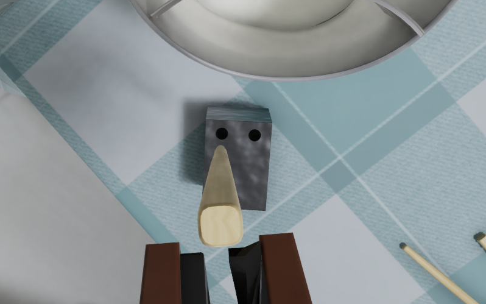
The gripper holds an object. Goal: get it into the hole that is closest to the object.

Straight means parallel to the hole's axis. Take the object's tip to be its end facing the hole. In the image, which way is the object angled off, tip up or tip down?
Tip down

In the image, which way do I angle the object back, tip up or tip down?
Tip up

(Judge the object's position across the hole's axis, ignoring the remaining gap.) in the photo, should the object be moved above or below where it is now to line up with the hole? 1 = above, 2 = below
2

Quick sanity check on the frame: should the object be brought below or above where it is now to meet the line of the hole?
Below
